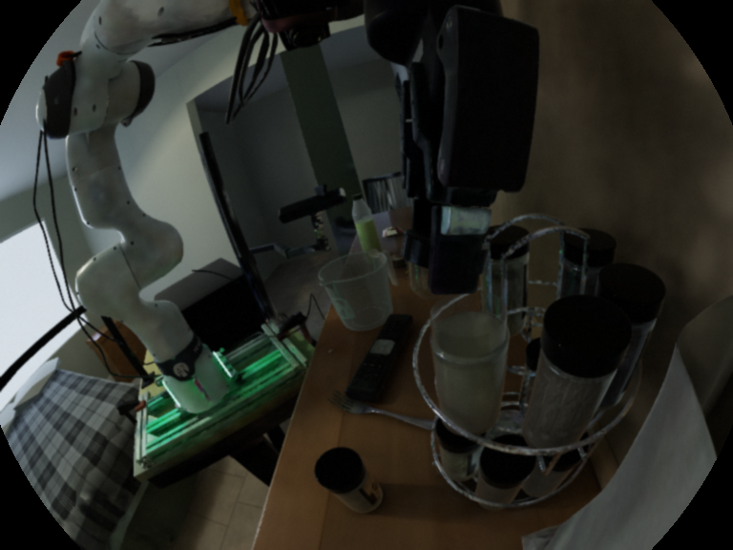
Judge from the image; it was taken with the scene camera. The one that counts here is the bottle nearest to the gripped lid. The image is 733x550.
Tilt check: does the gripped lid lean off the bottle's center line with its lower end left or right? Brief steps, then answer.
Lower end at (442, 261)
10 mm back along its center line: (446, 242)
If it were straight, that would be at (440, 243)
The difference has a component of 6.4 px right
At about 1.93 px/mm, that's 6.4 / 1.93 = 3.3 mm
Its upper end leans asin(3.3 / 10) = 19° that way, so its lower end points left
So: left
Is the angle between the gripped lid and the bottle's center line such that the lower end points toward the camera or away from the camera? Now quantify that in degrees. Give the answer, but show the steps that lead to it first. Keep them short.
Lower end at (442, 261)
10 mm back along its center line: (446, 242)
If it were straight, that would be at (440, 243)
The difference has a component of 1.4 px away from the camera
At about 0.71 px/mm, that's 1.4 / 0.71 = 2.0 mm
Its upper end leans asin(2.0 / 10) = 12° that way, so its lower end points toward the camera
So: toward, 12°
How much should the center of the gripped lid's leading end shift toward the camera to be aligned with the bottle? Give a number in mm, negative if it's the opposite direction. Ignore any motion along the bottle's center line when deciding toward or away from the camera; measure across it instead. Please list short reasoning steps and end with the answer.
Lower end at (442, 261), bottle at (469, 332)
Gap along the axis ≈ 34.0 mm
Pushed straight on, it lands at (449, 313)
Its miss has a component of 20.4 px away from the camera
Scale that way ≈ 1.11 px/mm
Offset = 20.4 / 1.11 = 18.4 mm
So: 18.4
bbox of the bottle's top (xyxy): [430, 308, 508, 360]
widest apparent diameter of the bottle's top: 79 px
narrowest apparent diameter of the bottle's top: 51 px
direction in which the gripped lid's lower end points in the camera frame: [-0.12, 0.94, 0.32]
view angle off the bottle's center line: 50°
